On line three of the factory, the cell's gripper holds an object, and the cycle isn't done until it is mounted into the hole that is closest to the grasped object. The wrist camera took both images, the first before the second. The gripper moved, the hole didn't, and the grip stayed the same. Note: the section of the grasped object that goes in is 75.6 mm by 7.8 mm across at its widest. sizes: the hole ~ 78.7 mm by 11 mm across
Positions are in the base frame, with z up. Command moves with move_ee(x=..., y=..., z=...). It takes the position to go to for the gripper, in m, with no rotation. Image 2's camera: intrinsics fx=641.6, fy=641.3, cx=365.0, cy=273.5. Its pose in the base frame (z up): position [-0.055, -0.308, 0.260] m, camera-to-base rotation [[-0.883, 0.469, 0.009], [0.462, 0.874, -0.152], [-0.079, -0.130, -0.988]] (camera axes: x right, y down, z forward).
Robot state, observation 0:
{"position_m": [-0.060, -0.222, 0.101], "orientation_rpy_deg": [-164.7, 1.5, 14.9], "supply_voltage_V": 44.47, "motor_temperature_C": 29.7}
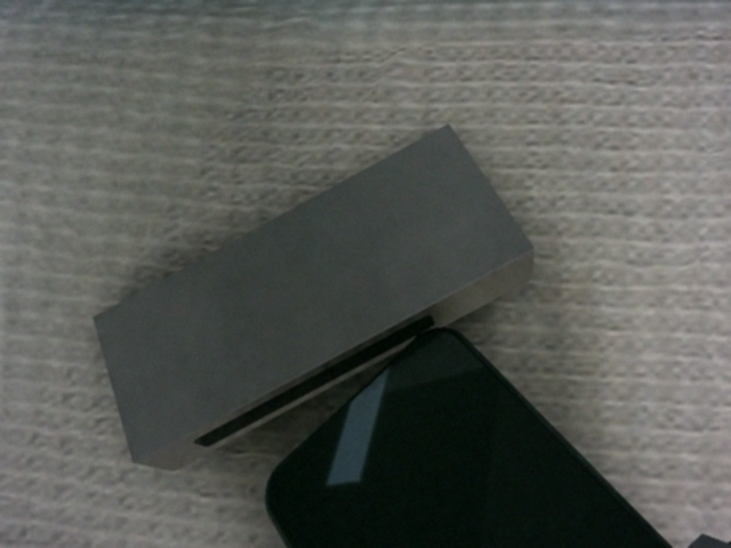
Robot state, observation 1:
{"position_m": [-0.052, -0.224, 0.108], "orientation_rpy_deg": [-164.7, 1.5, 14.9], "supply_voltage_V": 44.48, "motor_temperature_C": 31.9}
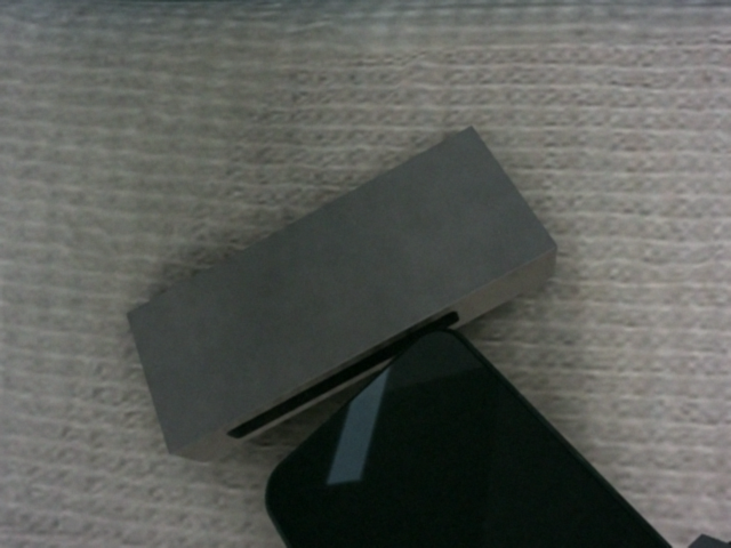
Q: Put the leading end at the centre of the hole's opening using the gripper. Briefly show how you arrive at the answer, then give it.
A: Now at [-0.052, -0.224, 0.108]
Move by [-0.001, -0.008, -0.004]
x: -0.052 - 0.001 = -0.053
y: -0.224 - 0.008 = -0.232
z: 0.108 - 0.004 = 0.104
So: move_ee(x=-0.053, y=-0.232, z=0.104)
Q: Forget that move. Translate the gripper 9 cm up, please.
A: move_ee(x=-0.052, y=-0.224, z=0.198)
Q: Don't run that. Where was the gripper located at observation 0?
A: [-0.060, -0.222, 0.101]
